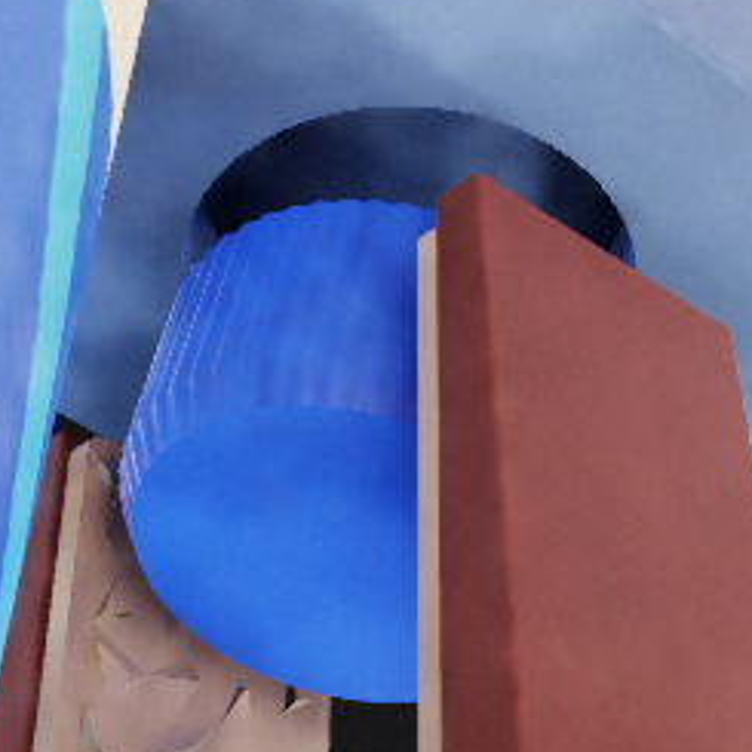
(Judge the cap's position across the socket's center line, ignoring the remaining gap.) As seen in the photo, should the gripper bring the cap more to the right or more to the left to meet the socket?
It should bring it more to the right.

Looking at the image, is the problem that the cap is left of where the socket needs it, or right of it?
It's left of it.

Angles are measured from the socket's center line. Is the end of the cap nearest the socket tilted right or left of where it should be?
right

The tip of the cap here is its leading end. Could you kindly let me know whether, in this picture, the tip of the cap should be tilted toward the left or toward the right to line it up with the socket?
The tip should be tilted toward the left.

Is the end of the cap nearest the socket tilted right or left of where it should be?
right

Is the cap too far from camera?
Yes

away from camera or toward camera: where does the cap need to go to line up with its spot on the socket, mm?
toward camera, 3.0 mm

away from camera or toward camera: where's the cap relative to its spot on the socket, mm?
away from camera, 3.0 mm
